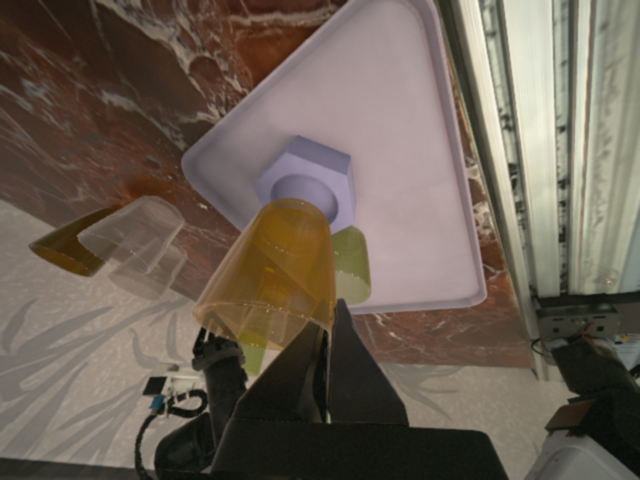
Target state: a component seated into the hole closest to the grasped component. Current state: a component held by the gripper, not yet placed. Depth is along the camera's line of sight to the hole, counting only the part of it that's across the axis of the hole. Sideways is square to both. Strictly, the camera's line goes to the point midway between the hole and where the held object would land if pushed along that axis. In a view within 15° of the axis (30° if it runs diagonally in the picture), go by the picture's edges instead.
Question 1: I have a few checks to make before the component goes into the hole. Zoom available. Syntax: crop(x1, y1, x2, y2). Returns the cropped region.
crop(140, 90, 450, 400)
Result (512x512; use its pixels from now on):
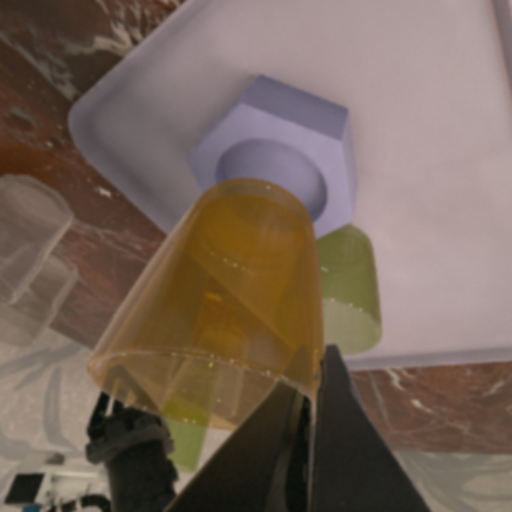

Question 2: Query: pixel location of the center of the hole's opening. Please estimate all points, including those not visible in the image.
(270, 190)

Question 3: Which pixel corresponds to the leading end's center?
(255, 221)

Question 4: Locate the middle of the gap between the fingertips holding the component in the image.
(316, 357)

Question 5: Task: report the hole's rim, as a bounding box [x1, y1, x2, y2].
[215, 138, 327, 232]

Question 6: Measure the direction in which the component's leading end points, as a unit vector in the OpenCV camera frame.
[0.10, -0.75, 0.65]

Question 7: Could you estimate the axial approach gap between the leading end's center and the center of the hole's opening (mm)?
30.7

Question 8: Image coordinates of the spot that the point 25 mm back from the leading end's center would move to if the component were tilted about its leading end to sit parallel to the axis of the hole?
(241, 256)

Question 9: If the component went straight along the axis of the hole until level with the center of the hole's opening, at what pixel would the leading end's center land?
(270, 186)

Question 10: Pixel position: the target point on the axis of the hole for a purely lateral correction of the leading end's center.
(256, 225)

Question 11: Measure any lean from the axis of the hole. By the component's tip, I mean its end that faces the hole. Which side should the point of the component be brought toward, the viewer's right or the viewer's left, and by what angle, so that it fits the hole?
The viewer's right, 6°

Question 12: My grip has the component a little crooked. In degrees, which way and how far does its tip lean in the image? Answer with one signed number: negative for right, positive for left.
6°

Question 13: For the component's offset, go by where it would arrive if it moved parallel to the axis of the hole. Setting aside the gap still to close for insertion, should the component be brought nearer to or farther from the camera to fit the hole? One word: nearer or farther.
farther

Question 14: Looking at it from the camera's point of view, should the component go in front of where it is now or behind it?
behind

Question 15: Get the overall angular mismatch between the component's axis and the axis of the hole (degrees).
6
